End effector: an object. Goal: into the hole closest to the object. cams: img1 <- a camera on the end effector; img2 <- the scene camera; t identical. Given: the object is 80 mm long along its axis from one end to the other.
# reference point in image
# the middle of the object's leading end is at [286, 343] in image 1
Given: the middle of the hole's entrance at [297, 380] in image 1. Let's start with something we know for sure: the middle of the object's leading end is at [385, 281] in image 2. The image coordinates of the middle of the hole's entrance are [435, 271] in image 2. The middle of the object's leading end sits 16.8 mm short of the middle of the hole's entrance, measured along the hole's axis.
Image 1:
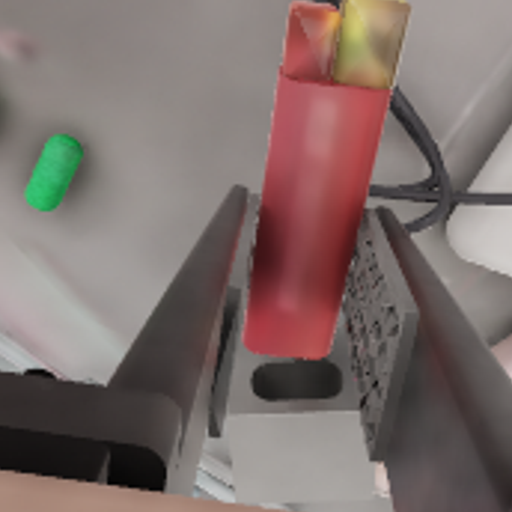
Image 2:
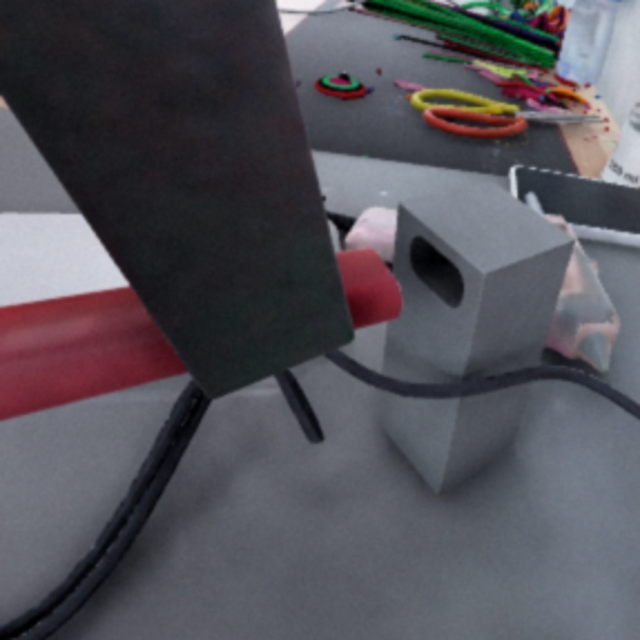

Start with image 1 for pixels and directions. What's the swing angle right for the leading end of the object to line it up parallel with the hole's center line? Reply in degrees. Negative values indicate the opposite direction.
+9
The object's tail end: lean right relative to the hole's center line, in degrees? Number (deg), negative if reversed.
+9
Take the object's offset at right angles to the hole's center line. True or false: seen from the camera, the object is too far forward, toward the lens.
True
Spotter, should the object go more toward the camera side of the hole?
No
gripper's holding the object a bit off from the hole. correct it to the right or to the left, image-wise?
to the right
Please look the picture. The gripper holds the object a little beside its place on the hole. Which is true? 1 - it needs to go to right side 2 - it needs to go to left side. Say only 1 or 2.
1
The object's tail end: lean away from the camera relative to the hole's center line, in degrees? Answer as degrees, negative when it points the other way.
0
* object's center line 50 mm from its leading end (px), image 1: [321, 152]
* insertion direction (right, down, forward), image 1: [0.03, 0.86, 0.52]
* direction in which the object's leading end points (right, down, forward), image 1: [-0.13, 0.85, 0.51]
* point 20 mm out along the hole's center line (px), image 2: [366, 295]
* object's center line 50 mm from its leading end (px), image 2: [110, 338]
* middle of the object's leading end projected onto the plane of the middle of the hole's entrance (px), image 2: [443, 262]
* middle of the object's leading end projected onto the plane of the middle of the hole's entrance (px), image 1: [287, 394]
